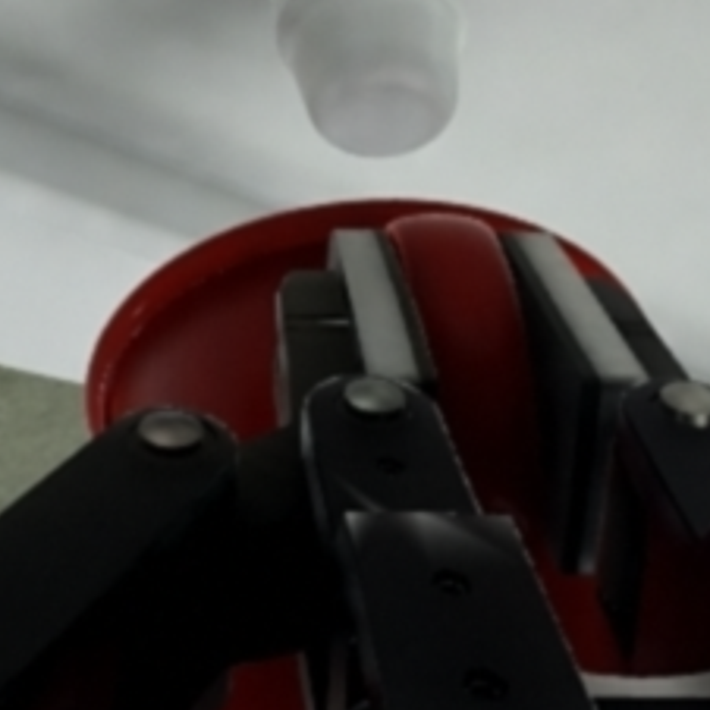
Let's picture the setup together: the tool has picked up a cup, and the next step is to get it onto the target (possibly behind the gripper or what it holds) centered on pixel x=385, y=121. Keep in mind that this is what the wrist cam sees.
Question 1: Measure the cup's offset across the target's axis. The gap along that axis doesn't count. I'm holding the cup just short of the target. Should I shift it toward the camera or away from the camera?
I should shift it toward the camera.
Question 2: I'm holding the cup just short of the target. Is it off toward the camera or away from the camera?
It's off away from the camera.
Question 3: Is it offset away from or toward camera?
Away
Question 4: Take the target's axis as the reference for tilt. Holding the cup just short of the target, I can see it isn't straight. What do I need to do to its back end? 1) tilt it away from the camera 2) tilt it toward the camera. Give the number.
1
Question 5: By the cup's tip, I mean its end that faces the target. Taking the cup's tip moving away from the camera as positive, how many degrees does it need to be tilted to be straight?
-7°
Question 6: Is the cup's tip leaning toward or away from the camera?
It's leaning away from the camera.
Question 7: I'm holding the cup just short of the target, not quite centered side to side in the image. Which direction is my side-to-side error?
Leftward.
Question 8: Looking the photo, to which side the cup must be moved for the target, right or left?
Right
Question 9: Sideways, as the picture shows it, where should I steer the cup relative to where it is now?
Further right
